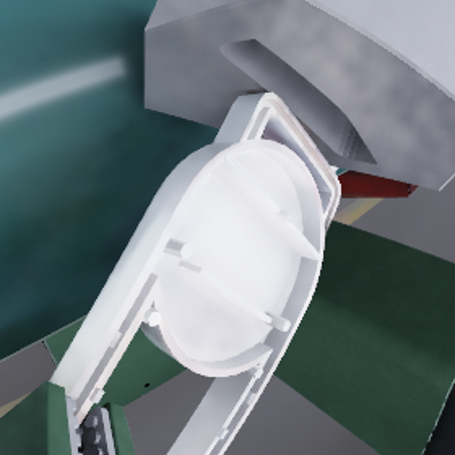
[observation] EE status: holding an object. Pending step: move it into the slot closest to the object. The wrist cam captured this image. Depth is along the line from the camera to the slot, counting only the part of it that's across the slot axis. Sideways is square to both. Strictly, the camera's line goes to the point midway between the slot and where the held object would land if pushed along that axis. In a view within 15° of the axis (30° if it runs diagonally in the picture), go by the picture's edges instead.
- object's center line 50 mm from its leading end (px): [226, 293]

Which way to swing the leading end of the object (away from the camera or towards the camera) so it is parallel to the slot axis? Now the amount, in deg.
towards, 12°

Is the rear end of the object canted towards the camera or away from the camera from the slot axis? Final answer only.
towards

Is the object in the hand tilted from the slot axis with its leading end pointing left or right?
right

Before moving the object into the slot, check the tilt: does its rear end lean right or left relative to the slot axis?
left

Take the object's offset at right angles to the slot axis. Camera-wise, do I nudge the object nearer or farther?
nearer
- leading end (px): [298, 140]
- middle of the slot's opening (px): [314, 110]
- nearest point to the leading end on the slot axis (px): [308, 131]
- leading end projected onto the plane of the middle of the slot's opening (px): [304, 121]
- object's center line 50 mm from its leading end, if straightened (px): [234, 297]
